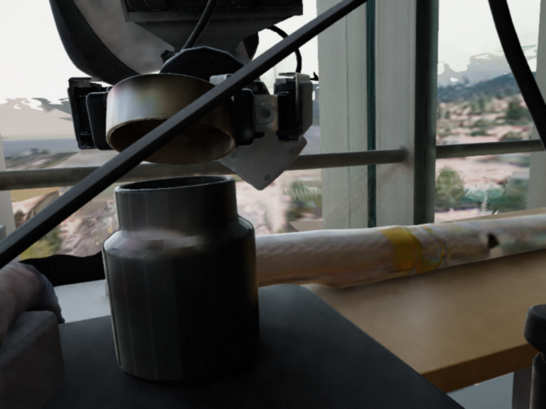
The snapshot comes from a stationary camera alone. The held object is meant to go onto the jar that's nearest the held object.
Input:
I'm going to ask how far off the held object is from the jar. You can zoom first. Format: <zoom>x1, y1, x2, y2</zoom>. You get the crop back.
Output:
<zoom>100, 20, 310, 230</zoom>
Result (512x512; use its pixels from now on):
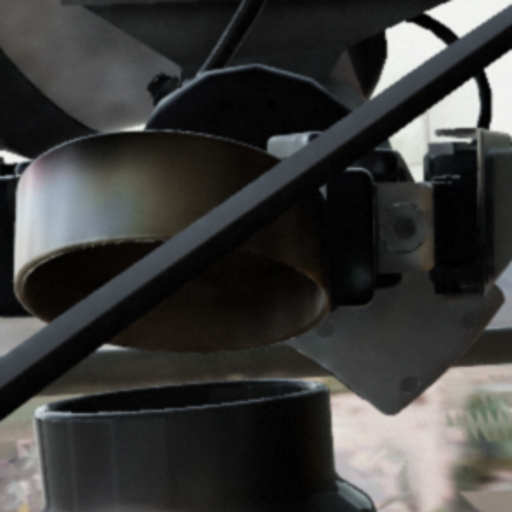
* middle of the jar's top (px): [187, 392]
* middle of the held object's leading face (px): [181, 305]
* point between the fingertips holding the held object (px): [170, 245]
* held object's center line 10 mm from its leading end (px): [180, 247]
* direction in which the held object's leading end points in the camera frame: [0.07, 0.97, -0.22]
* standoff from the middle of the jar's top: 14 mm
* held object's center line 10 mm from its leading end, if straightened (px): [176, 241]
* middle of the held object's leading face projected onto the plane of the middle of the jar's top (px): [189, 392]
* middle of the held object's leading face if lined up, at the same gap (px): [180, 305]

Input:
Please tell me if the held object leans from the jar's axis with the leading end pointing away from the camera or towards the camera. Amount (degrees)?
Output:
22° towards

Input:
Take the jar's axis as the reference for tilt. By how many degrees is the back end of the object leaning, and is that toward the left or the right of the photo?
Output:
4°, toward the right.

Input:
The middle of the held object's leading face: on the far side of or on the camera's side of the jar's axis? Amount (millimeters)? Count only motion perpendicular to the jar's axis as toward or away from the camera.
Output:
Hard to tell from this view: somewhere between 3 mm to the camera's side and 10 mm to the far side. I'd look again from closer, or from another side.
